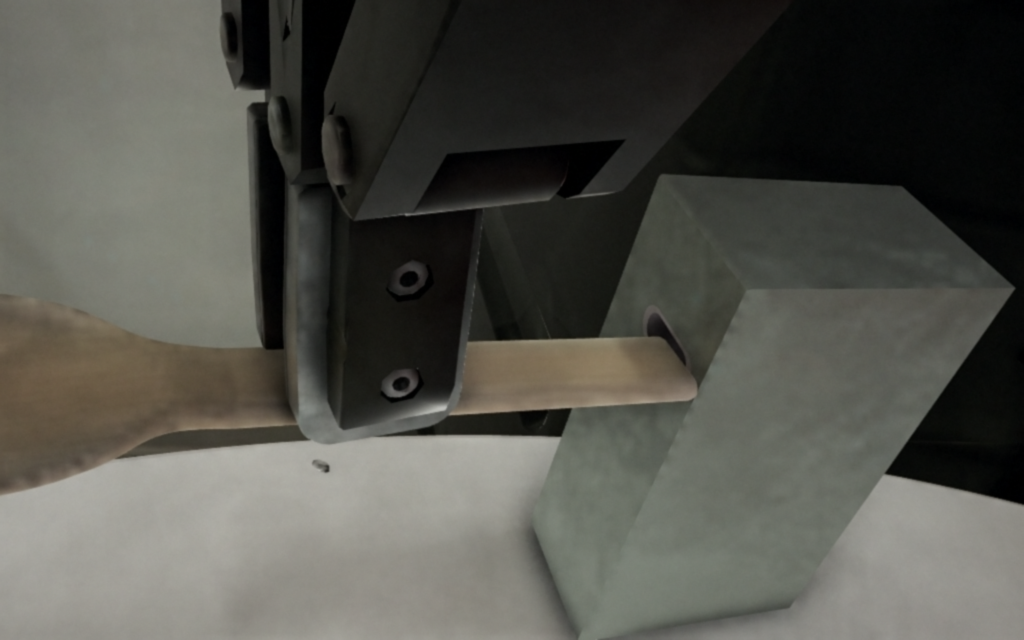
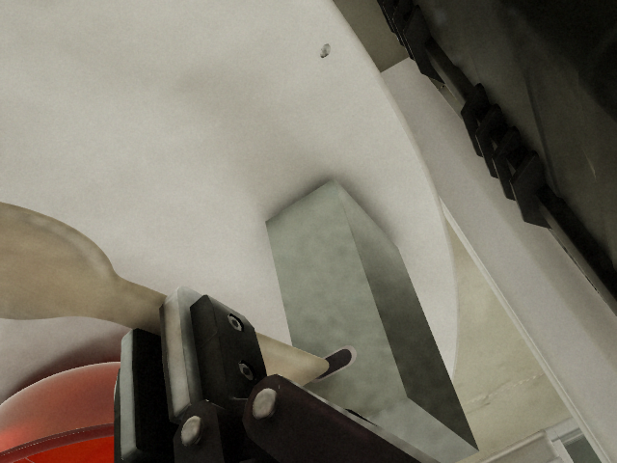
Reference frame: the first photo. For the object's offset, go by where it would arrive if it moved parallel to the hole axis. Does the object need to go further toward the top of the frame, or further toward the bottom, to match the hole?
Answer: Further toward the top
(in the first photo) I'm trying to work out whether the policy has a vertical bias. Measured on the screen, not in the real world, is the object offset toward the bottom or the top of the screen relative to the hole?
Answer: Bottom
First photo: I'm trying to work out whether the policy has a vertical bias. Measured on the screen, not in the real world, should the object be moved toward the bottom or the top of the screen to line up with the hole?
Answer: Top
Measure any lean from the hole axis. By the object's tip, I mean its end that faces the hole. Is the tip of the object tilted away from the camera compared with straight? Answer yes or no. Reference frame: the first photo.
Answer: yes
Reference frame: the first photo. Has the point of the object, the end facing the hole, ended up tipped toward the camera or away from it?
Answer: Away from it
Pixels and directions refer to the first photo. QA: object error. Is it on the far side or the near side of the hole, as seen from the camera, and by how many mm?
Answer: Near side, 5.4 mm
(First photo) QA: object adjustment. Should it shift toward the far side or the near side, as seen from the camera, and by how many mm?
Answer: Far side, 5.4 mm
